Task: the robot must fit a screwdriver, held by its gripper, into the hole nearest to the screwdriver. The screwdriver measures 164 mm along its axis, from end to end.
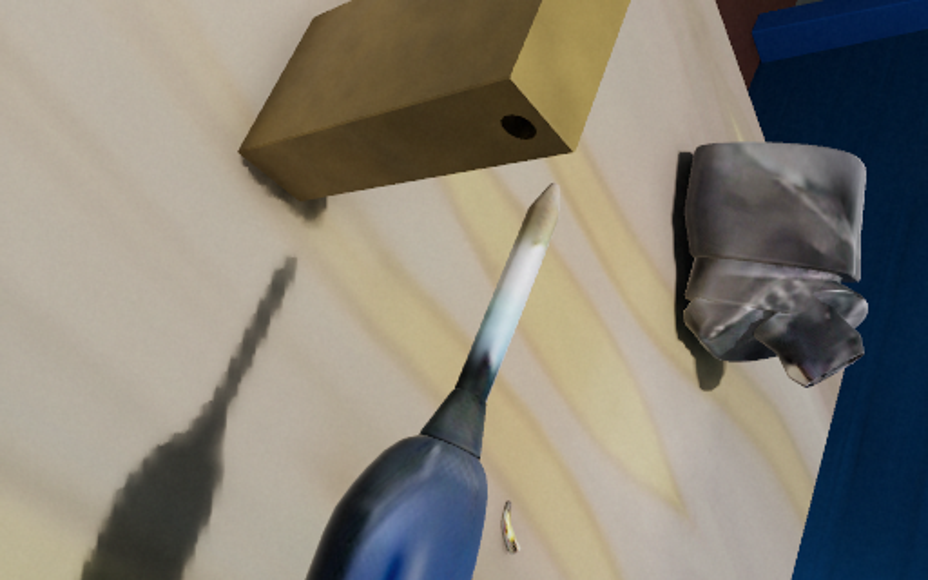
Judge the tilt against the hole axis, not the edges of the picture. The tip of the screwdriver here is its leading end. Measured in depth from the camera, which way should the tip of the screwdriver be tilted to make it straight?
Away from the camera
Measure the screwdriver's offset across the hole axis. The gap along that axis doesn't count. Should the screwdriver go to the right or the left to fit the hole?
It should go to the left.
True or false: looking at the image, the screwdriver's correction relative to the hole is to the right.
False
